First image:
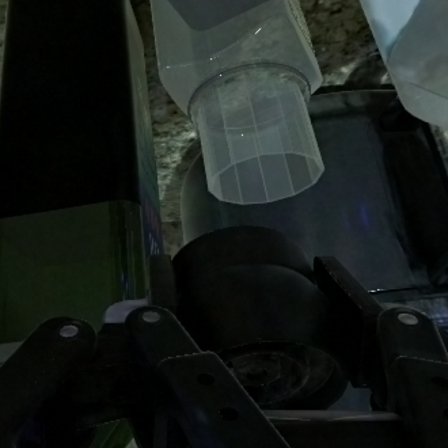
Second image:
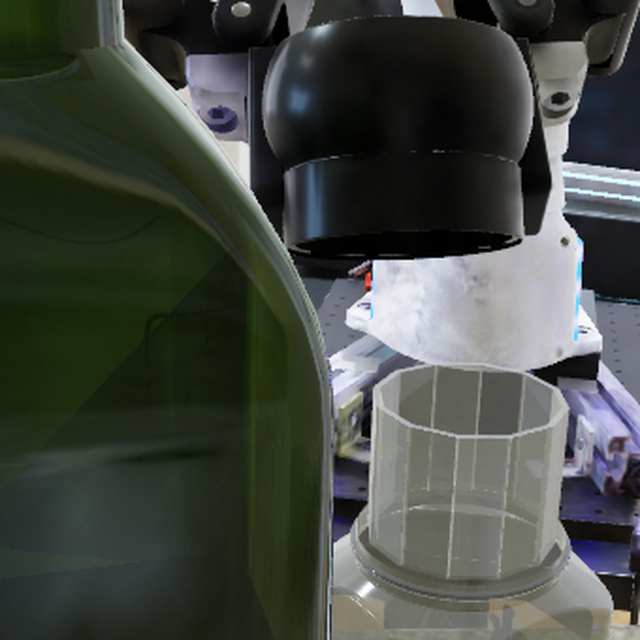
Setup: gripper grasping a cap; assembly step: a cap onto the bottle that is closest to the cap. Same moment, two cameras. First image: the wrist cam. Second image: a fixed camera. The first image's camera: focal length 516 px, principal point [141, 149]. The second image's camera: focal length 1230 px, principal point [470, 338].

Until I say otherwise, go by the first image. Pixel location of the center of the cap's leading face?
[236, 276]

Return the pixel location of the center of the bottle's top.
[265, 180]

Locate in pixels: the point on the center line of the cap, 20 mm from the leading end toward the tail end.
[247, 328]

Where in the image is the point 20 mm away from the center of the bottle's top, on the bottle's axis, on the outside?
[277, 232]

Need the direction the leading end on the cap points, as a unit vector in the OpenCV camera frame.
[-0.01, -0.59, 0.81]

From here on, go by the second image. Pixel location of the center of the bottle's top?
[470, 397]

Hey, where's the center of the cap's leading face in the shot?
[404, 247]

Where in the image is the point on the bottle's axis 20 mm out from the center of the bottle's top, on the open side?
[477, 307]

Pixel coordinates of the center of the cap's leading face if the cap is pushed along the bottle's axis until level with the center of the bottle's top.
[396, 402]

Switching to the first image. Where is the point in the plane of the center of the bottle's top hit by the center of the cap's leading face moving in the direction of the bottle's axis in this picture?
[221, 186]

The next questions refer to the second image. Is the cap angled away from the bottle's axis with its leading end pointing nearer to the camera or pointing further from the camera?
Nearer

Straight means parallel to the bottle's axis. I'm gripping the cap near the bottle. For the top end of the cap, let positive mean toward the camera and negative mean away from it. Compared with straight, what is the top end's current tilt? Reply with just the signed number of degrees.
-23

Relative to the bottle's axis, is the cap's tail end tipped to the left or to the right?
Left

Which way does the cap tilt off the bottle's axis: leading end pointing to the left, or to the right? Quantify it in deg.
Right, 6 degrees

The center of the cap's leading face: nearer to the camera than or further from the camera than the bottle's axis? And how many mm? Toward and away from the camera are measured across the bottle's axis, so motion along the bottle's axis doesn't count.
Nearer, 4.9 mm

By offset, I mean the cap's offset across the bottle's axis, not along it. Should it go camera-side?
No.

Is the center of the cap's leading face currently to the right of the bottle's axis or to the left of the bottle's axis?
Left

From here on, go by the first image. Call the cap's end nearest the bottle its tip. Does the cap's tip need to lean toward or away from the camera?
It needs to lean toward the camera.

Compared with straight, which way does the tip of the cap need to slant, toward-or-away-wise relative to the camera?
Toward the camera
